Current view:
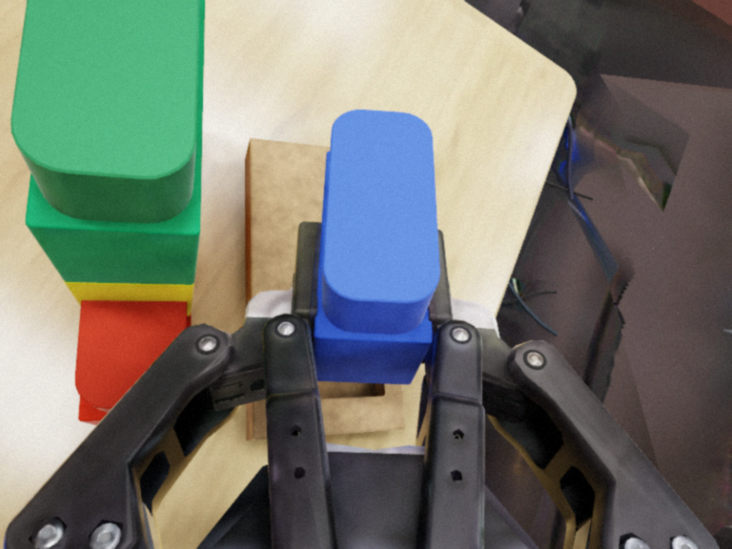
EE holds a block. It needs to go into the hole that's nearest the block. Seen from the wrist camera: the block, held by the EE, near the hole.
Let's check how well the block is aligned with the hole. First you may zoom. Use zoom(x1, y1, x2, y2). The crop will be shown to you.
zoom(240, 130, 540, 430)
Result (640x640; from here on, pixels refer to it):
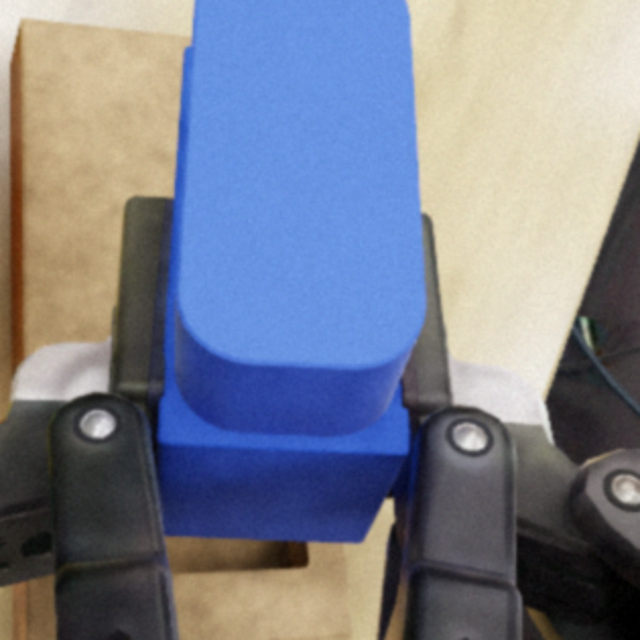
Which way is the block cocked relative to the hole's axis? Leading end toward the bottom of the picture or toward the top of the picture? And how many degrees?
Down, 10 deg
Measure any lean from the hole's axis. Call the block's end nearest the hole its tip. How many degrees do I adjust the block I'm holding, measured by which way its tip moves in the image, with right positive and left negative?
-14°
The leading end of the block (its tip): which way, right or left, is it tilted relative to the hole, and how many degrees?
Right, 14°
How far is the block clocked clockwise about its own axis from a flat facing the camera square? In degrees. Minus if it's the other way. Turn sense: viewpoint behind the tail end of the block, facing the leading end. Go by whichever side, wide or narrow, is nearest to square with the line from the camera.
-8
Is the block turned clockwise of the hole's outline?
Yes.
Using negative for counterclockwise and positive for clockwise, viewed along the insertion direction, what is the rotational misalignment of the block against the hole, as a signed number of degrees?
+7°
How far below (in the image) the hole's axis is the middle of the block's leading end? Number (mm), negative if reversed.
-0.3
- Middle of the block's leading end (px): (266, 353)
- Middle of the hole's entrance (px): (213, 395)
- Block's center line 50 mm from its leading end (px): (295, 179)
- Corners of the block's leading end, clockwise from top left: (181, 188), (357, 198), (365, 544), (159, 536)
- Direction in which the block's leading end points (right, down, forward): [-0.08, 0.47, 0.88]
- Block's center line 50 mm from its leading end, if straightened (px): (394, 250)
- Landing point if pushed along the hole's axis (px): (216, 393)
